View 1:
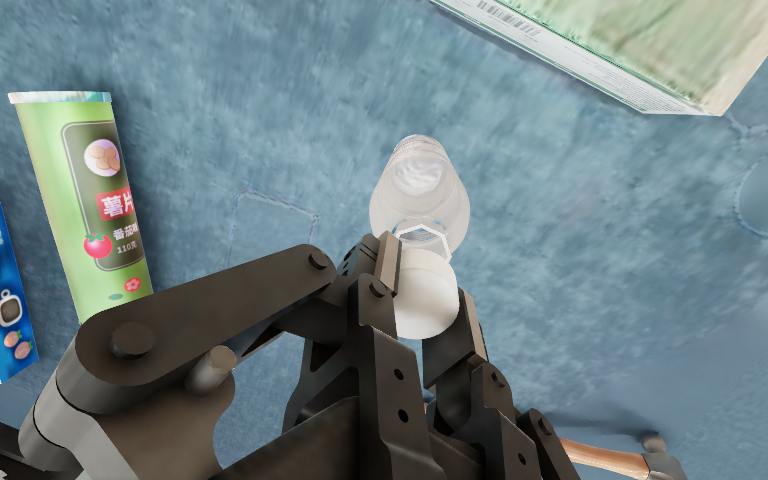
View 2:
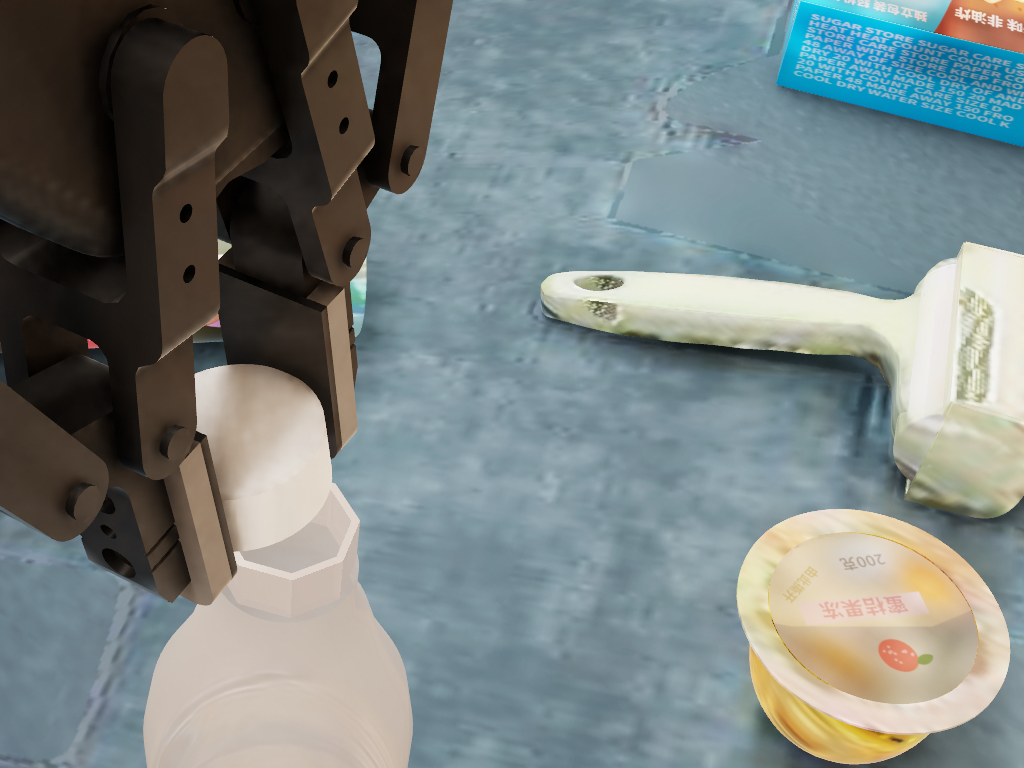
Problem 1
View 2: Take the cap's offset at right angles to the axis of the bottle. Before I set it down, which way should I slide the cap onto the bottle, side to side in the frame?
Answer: Right

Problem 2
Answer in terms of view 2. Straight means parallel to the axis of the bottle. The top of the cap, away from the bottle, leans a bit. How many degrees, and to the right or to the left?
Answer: 8° to the left

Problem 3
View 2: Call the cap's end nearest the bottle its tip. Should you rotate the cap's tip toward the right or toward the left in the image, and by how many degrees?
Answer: Toward the left, 8°
